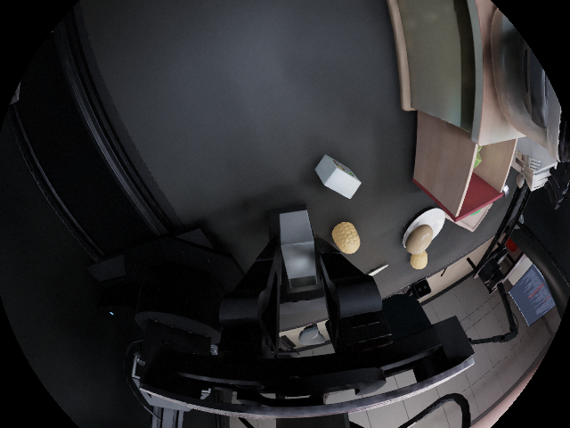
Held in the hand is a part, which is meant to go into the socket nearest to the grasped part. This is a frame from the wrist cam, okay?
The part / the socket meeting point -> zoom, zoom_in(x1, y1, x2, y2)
zoom_in(240, 210, 350, 320)
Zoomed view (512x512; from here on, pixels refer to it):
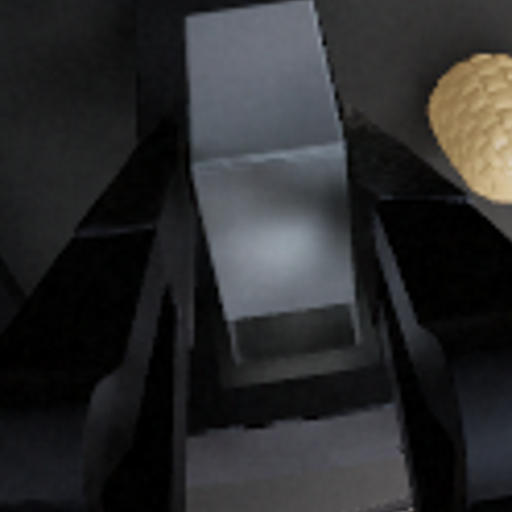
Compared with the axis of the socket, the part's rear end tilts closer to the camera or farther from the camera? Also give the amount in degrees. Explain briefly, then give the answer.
Leading end at (280, 232)
30 mm back along its center line: (261, 104)
If it were straight, that would be at (263, 108)
The difference has a component of 3.9 px farther from the camera
At about 4.66 px/mm, that's 3.9 / 4.66 = 0.8 mm
Its rear end leans asin(0.8 / 30) = 2° that way, so its leading end points closer to the camera
So: 2° farther
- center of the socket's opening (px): (286, 272)
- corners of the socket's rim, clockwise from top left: (216, 206), (332, 188), (365, 344), (232, 365)
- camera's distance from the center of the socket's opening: 17.6 cm
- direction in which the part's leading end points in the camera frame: [0.14, 0.79, 0.59]
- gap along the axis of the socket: 13.7 mm
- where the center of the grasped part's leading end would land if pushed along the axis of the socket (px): (286, 278)
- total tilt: 2°
